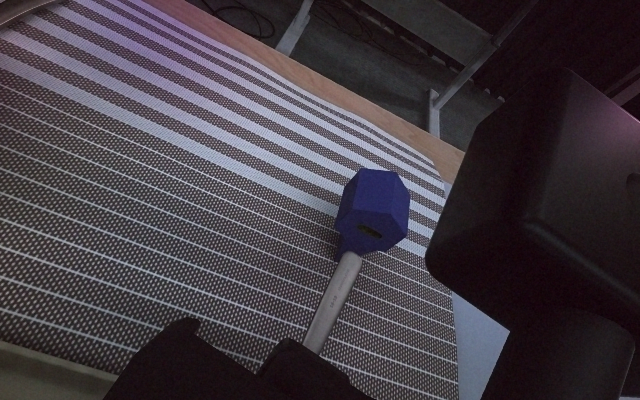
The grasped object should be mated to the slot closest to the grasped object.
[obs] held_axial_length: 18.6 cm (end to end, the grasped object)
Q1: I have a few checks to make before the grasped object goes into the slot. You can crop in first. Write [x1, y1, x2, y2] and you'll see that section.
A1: [270, 180, 440, 350]
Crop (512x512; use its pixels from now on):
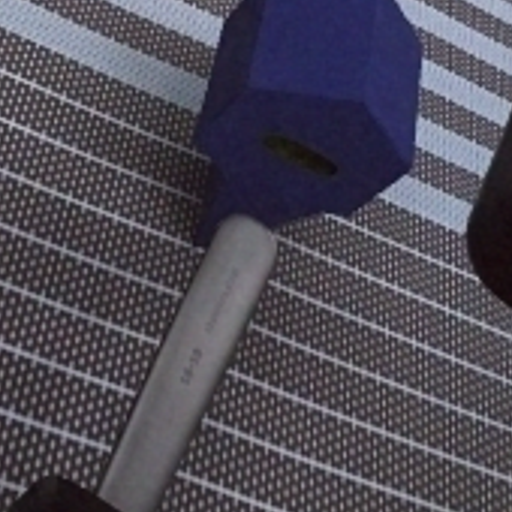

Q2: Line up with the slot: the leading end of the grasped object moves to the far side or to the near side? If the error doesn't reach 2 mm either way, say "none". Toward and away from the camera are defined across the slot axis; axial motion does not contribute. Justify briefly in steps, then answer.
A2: Leading end at (257, 221), slot at (300, 155)
Gap along the axis ≈ 17.8 mm
Pushed straight in, it lands at (272, 148)
Its miss has a component of 1.7 px to the near side
Scale that way ≈ 3.06 px/mm
Offset = 1.7 / 3.06 = 0.6 mm
=> none

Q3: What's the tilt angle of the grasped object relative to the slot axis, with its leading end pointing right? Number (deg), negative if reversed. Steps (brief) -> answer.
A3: Leading end at (257, 221)
50 mm back along its center line: (145, 454)
If it were straight, that would be at (208, 478)
The difference has a component of 65.9 px left
At about 6.26 px/mm, that's 65.9 / 6.26 = 10.5 mm
Its tail end leans asin(10.5 / 50) = 12° that way, so its leading end points right
=> 12

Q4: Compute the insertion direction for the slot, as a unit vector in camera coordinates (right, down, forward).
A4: [0.22, -0.72, 0.65]

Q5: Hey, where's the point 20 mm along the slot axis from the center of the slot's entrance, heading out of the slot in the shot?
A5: (286, 238)

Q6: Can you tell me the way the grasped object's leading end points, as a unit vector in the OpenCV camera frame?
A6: [0.42, -0.66, 0.62]
